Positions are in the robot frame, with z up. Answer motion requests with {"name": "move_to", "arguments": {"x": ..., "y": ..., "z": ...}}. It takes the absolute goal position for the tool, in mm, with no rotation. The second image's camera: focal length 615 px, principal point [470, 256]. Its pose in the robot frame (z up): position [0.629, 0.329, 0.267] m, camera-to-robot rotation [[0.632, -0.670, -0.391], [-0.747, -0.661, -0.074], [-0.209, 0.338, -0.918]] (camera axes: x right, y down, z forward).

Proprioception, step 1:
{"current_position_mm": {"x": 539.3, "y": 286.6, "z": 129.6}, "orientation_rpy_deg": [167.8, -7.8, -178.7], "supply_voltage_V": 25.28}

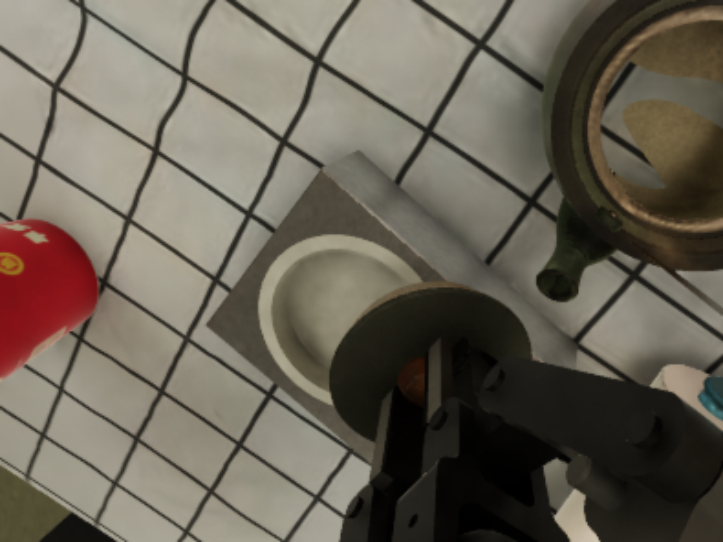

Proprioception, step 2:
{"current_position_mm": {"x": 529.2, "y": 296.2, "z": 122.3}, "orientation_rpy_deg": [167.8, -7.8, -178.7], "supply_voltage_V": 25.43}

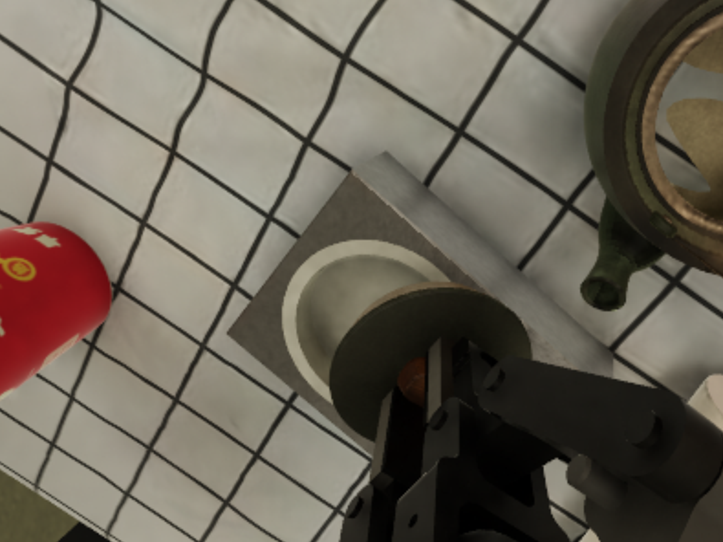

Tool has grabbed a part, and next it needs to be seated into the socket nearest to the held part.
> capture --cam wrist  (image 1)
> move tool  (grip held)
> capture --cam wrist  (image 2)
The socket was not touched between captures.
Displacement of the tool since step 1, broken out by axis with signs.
{"x": -10.1, "y": 9.6, "z": -7.3}
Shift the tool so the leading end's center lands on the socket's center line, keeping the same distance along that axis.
{"name": "move_to", "arguments": {"x": 506.6, "y": 309.7, "z": 122.3}}
